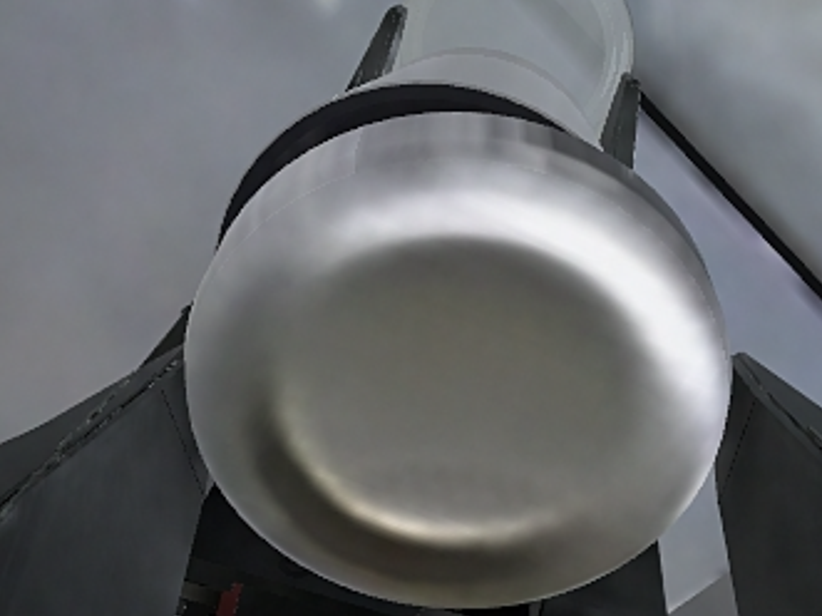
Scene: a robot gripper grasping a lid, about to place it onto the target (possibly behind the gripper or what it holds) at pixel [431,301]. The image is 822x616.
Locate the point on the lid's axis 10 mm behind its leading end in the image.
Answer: (456, 400)
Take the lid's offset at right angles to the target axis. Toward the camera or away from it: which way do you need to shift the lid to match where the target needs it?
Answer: Away
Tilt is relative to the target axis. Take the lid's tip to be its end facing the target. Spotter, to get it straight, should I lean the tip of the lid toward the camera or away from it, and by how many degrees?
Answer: Away from the camera, 5.0°
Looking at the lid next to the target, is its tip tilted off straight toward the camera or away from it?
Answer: Its tip is tilted off toward the camera.
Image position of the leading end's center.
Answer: (459, 354)
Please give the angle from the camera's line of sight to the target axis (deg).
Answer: 25.0°
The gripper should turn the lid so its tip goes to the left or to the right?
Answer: So the tip goes to the right.
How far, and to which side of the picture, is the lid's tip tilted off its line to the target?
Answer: 5.8° to the left
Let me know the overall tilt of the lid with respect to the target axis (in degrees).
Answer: 7.6°
